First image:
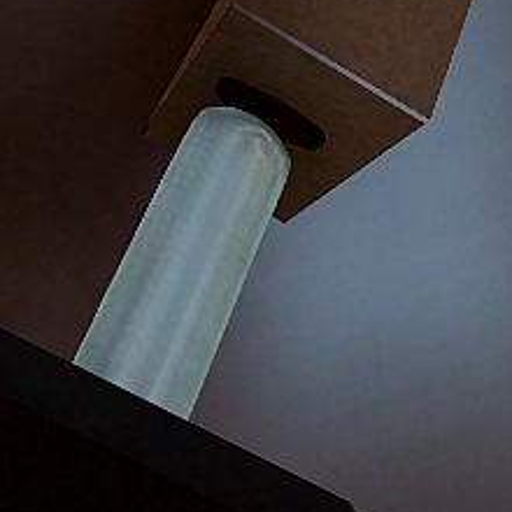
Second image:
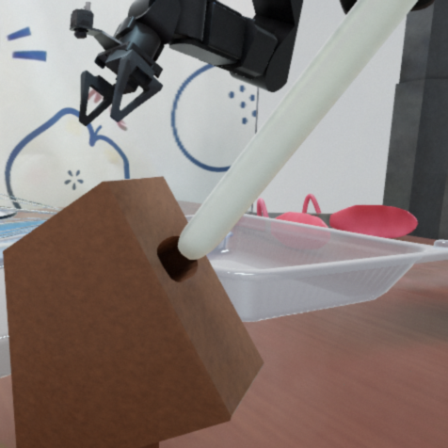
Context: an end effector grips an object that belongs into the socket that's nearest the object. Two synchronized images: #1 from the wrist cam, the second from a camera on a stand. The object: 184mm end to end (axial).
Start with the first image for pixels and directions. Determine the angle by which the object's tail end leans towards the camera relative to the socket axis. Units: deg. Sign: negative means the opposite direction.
23
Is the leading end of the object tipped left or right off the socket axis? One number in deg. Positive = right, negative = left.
-1
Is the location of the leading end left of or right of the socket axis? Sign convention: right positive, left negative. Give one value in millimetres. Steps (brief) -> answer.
Leading end at [251, 123], socket at [269, 114]
Gap along the axis ≈ 3.1 mm
Pushed straight in, it lands at [259, 108]
Its miss has a component of 11.4 px left
Scale that way ≈ 6.03 px/mm
Offset = 11.4 / 6.03 = 1.9 mm
Answer: -1.9
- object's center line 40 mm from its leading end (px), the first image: [166, 306]
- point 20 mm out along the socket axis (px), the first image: [219, 217]
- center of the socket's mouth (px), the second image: [178, 258]
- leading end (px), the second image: [187, 254]
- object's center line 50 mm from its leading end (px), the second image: [340, 57]
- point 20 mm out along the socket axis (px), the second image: [252, 219]
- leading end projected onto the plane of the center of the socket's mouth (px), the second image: [176, 260]
